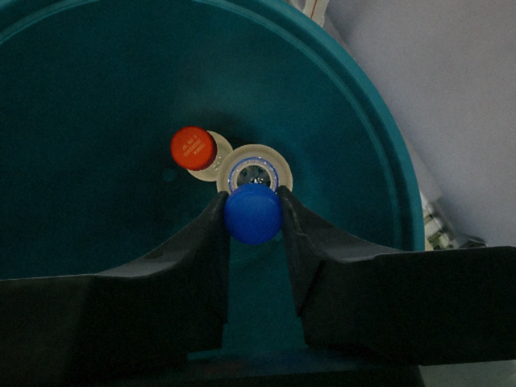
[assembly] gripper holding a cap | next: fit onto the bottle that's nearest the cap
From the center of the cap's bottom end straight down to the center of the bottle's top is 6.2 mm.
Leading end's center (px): [253, 210]
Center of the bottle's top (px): [253, 181]
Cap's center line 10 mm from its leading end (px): [253, 216]
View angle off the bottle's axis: 1°
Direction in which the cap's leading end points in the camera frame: [-0.04, -0.27, 0.96]
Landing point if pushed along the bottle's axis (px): [253, 209]
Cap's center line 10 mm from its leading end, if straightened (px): [252, 212]
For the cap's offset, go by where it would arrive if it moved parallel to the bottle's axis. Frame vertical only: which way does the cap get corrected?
Toward the top
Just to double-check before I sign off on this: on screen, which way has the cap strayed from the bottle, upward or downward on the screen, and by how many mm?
Downward, 15.4 mm
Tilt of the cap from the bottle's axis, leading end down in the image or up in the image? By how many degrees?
13° up
